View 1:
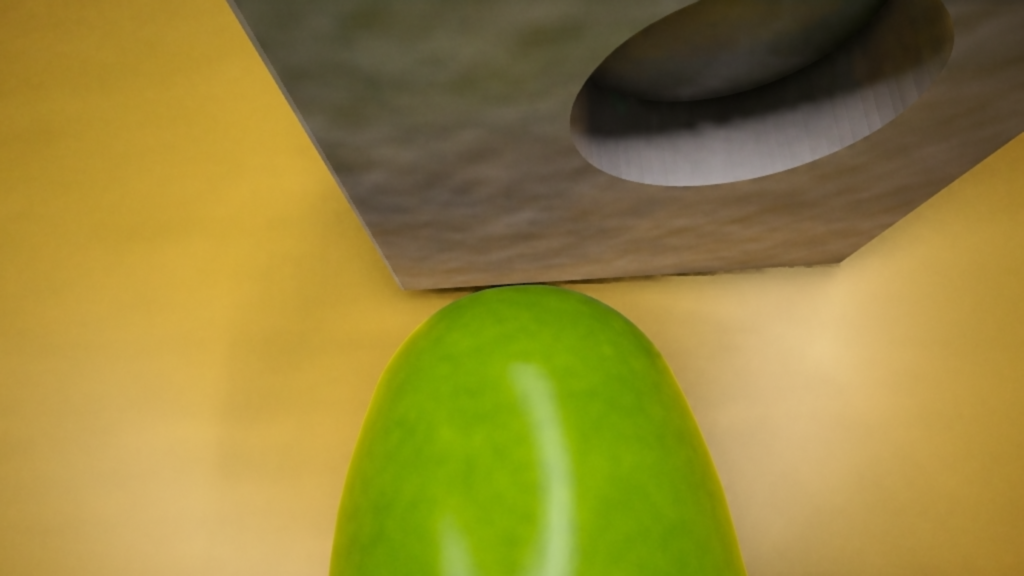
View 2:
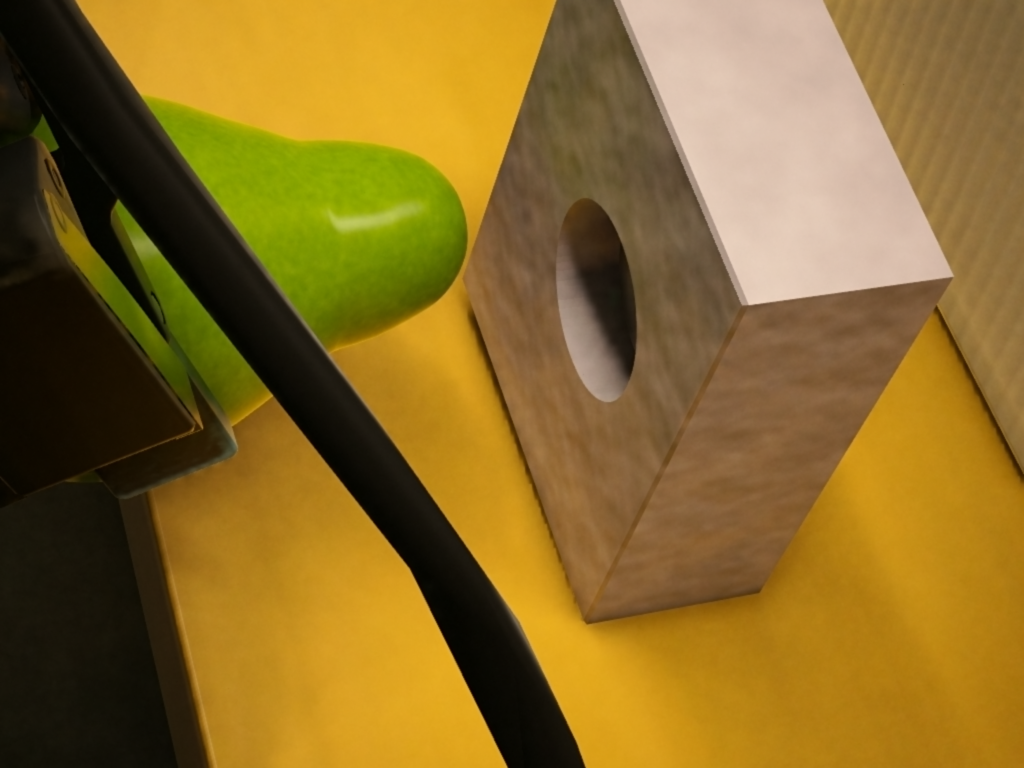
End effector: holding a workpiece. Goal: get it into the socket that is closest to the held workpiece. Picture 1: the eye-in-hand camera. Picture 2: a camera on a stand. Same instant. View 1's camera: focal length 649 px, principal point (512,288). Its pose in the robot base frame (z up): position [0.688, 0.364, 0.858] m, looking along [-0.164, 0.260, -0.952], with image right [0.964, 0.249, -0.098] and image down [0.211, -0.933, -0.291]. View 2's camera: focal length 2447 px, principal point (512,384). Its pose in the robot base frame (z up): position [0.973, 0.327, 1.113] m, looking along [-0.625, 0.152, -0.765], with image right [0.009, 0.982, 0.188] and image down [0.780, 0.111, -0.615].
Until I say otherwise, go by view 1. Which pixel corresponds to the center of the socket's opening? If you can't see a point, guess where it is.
(745,106)
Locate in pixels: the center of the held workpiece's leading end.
(518,293)
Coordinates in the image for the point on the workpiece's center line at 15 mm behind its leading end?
(527,445)
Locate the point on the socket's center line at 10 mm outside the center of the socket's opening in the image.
(763,196)
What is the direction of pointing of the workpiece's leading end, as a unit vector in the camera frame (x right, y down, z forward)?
[-0.06, -0.97, 0.21]
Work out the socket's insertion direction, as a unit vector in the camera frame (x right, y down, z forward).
[-0.06, -0.95, 0.30]
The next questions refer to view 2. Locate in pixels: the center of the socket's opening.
(594,300)
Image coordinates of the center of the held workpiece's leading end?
(460,221)
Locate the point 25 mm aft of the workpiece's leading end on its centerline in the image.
(324,244)
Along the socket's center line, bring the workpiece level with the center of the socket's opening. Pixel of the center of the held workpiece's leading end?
(545,211)
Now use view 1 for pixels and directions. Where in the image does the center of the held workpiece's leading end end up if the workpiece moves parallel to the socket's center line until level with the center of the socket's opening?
(508,149)
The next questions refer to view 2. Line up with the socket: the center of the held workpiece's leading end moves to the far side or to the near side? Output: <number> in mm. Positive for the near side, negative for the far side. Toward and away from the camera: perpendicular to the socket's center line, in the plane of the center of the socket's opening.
18.2
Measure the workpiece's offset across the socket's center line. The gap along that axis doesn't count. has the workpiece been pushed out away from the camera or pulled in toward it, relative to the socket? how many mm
pushed out away from the camera, 18.2 mm
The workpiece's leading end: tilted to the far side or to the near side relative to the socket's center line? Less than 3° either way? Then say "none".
near side
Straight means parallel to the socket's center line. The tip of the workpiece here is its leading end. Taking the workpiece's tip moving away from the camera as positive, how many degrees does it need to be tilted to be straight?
4°
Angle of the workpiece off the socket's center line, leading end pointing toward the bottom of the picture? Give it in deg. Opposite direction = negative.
-3
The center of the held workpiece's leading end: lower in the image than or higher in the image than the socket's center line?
higher
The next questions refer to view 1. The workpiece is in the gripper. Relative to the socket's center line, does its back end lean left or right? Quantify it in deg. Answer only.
1° left
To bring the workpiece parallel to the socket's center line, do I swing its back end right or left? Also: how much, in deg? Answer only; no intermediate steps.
1° right
